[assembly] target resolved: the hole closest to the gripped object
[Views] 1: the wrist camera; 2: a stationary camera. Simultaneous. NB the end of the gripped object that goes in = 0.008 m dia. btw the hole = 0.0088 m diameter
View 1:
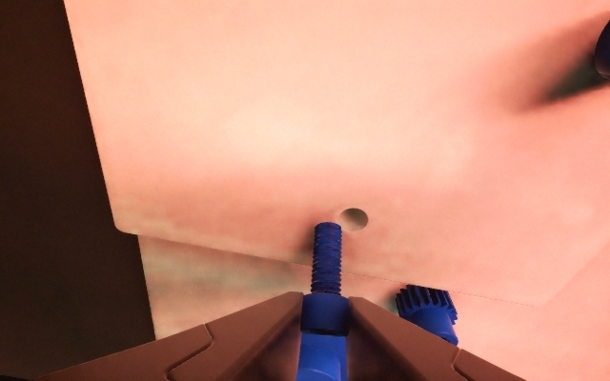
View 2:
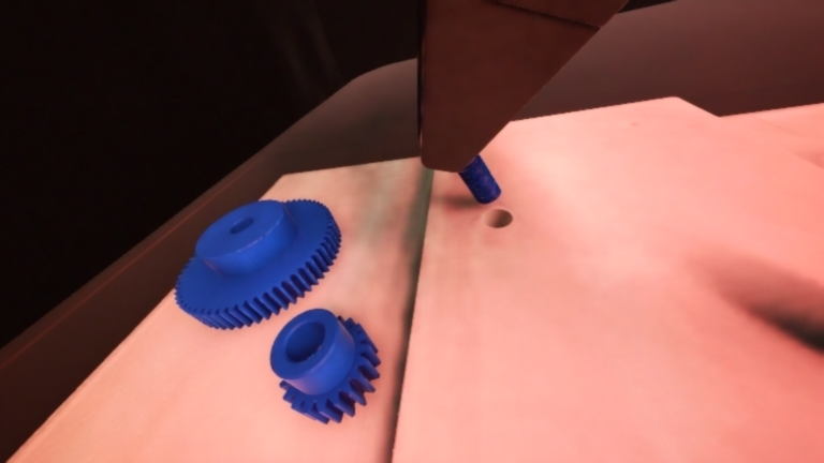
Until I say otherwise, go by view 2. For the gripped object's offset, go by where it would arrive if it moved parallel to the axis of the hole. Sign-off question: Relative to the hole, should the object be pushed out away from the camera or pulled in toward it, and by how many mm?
In toward the camera, 7.0 mm
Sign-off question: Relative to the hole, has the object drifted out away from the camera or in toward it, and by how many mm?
Out away from the camera, 7.0 mm
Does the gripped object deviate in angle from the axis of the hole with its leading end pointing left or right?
Right
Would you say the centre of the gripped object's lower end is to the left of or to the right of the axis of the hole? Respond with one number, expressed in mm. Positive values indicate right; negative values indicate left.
-2.4
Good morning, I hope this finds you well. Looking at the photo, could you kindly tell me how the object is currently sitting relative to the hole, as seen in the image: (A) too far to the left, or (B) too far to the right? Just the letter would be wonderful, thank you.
A
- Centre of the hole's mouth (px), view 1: [352, 220]
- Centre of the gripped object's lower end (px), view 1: [328, 228]
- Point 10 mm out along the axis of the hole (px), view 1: [355, 243]
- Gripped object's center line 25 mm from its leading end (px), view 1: [324, 320]
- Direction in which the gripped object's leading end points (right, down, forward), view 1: [0.08, -0.83, 0.55]
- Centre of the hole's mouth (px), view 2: [496, 217]
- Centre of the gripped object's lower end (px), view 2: [489, 195]
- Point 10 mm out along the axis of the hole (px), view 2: [497, 191]
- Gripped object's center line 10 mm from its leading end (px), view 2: [474, 173]
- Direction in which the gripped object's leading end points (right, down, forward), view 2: [0.60, 0.60, 0.53]
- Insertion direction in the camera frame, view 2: [0.21, 0.73, 0.66]
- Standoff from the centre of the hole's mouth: 3.6 mm
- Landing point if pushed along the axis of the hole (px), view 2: [489, 204]
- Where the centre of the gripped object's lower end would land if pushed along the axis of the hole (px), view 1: [328, 220]
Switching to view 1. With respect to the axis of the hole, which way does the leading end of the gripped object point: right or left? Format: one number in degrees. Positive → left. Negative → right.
-4
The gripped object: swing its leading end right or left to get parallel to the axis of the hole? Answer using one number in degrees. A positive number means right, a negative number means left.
-4
